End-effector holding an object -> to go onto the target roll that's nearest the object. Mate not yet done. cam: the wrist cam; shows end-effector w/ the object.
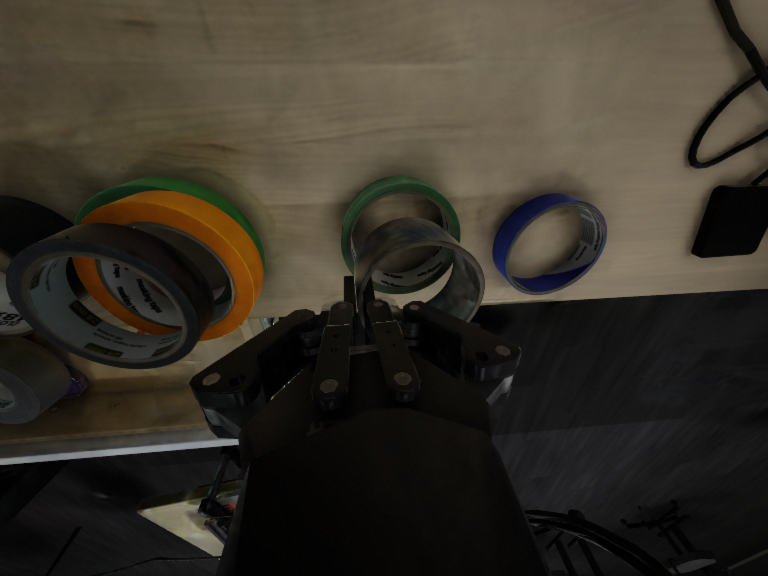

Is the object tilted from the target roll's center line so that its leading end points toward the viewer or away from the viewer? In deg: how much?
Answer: 1° away

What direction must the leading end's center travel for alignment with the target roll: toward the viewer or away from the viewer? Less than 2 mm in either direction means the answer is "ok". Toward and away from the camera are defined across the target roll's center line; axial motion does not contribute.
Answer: toward

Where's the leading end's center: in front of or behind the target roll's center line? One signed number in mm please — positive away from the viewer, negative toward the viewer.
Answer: 16.1

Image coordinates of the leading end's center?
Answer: (405, 268)

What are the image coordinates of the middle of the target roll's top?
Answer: (401, 245)

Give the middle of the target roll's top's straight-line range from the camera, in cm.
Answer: 21.5 cm

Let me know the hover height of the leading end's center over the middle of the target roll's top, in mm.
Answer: 6.7

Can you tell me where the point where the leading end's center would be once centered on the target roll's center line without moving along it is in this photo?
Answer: (402, 248)

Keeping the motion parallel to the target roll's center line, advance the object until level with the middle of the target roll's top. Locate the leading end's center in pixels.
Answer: (403, 264)
